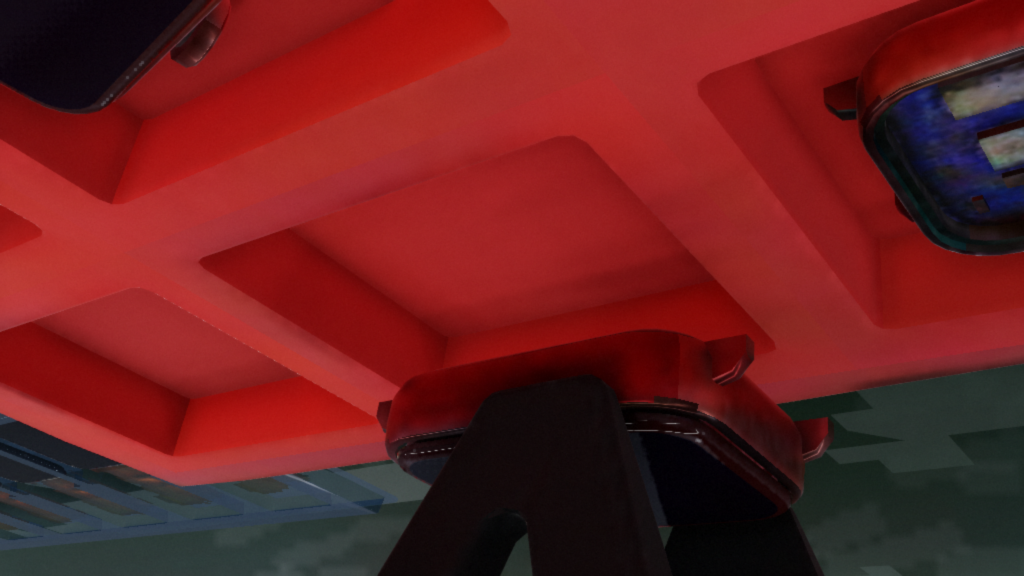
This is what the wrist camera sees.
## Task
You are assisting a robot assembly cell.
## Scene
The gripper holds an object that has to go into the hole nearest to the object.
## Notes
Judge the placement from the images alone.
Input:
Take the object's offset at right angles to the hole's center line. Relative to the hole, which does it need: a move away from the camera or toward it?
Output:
away
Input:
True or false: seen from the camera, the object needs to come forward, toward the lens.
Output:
False
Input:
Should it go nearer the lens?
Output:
No
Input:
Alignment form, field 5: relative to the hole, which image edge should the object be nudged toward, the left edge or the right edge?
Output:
Left edge
